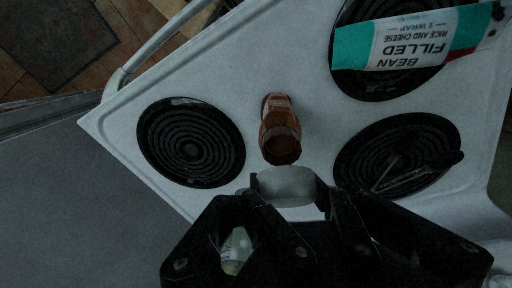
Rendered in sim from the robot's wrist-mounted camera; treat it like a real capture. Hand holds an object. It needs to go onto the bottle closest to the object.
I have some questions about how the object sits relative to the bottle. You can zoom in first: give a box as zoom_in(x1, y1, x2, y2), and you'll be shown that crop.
zoom_in(200, 90, 330, 220)
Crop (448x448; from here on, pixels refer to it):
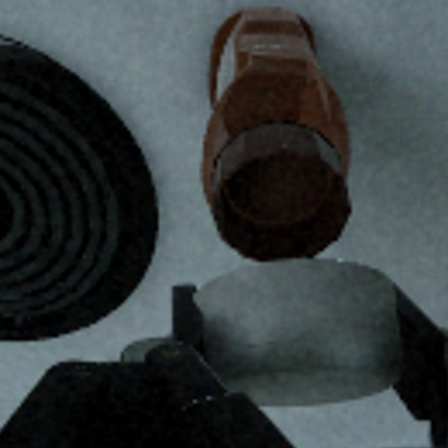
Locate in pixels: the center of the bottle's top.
[280, 210]
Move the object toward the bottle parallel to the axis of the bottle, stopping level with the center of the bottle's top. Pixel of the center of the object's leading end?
[279, 210]
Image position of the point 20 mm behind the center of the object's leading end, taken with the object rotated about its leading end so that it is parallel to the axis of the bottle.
[297, 355]
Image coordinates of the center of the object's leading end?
[290, 299]
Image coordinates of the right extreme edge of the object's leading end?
[393, 290]
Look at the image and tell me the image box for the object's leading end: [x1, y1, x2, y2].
[192, 256, 393, 330]
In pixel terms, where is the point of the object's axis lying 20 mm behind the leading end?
[299, 373]
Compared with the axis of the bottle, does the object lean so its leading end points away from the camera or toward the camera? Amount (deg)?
Toward, 26.9 degrees
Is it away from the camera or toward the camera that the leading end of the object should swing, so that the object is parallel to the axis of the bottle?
Away
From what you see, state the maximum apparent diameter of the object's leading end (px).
202 px
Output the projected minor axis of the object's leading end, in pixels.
72 px
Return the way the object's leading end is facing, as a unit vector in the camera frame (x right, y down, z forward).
[-0.02, -0.84, 0.53]
